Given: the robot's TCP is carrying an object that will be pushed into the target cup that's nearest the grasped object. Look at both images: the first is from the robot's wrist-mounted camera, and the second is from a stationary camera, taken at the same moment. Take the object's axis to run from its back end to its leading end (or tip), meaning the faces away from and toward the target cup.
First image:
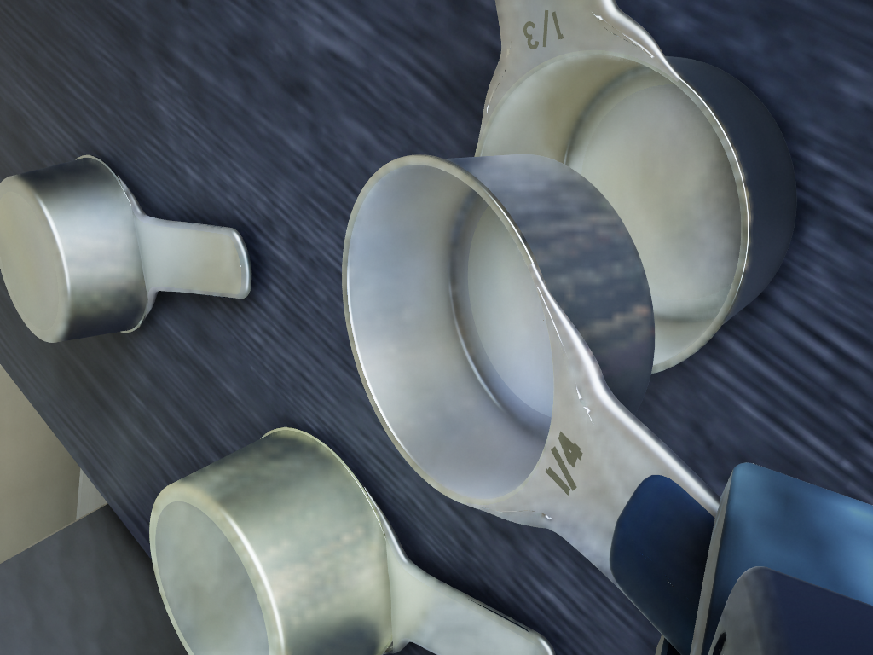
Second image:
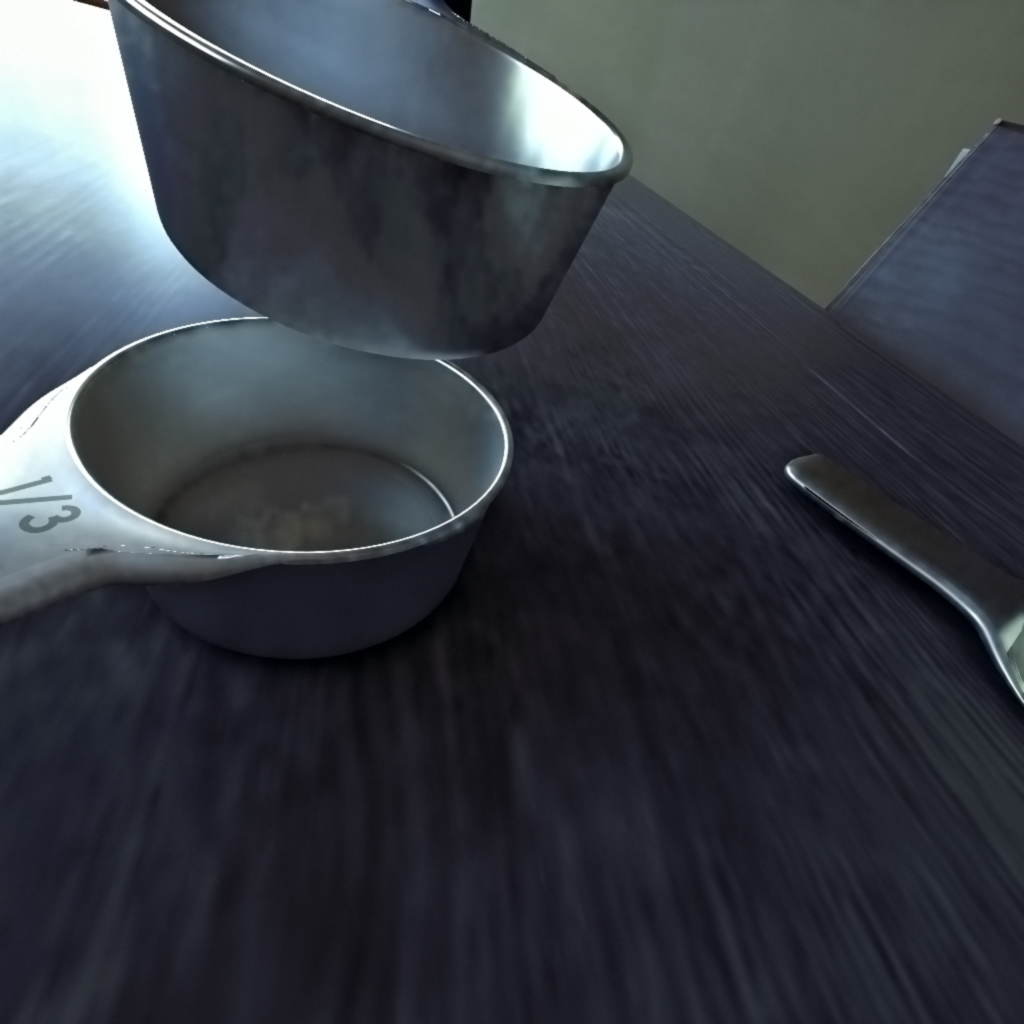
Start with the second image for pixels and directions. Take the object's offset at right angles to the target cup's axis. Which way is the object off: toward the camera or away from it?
Away from the camera, 9.4 mm.

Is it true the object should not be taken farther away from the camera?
Yes

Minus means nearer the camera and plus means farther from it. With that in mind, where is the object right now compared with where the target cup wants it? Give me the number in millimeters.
+9.4 mm

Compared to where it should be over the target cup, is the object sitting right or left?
right

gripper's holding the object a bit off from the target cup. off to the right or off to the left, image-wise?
to the right

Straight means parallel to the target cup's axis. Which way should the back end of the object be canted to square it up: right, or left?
It should be canted left.

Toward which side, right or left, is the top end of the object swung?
right

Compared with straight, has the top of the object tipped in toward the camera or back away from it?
It has tipped 9 degrees in toward the camera.

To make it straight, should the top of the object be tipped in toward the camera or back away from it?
It should be tipped 9 degrees back away from the camera.

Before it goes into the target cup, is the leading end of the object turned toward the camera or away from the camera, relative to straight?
away
